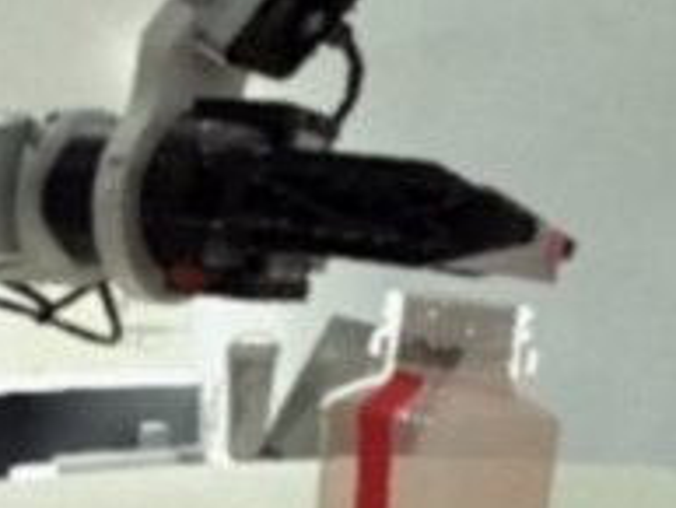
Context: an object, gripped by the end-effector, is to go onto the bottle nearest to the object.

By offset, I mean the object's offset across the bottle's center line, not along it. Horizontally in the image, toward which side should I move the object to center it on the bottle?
The left.

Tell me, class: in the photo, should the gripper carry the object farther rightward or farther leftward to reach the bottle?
It should carry it farther leftward.
